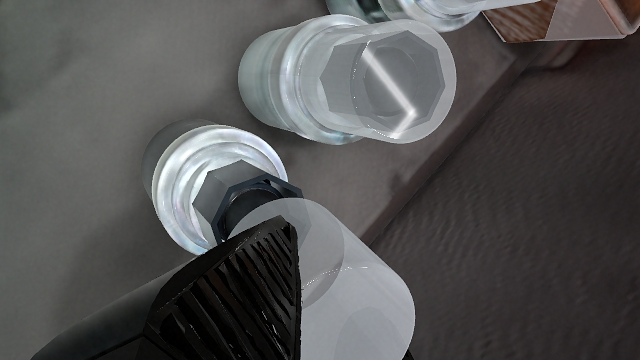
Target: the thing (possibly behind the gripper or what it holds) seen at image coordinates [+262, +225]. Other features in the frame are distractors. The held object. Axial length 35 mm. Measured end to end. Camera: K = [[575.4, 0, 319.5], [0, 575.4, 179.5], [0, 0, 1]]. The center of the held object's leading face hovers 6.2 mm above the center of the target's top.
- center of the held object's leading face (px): (285, 258)
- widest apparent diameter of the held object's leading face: 131 px
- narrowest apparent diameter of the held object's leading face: 110 px
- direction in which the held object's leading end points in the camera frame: [-0.37, -0.31, 0.88]
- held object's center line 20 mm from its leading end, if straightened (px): (316, 286)
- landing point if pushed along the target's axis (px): (276, 251)
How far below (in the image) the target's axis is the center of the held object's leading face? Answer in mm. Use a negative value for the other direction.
7.3
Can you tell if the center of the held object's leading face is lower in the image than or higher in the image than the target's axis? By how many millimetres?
7.3 mm lower
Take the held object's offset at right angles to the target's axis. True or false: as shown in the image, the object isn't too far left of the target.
True
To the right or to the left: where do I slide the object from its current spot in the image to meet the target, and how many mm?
To the left, 3.5 mm
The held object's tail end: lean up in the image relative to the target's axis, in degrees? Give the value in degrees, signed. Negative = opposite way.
-8
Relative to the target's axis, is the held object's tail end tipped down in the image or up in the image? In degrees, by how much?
8° down
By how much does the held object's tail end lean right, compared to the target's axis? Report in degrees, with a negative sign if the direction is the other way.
-1
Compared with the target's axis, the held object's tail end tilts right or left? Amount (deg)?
1° left
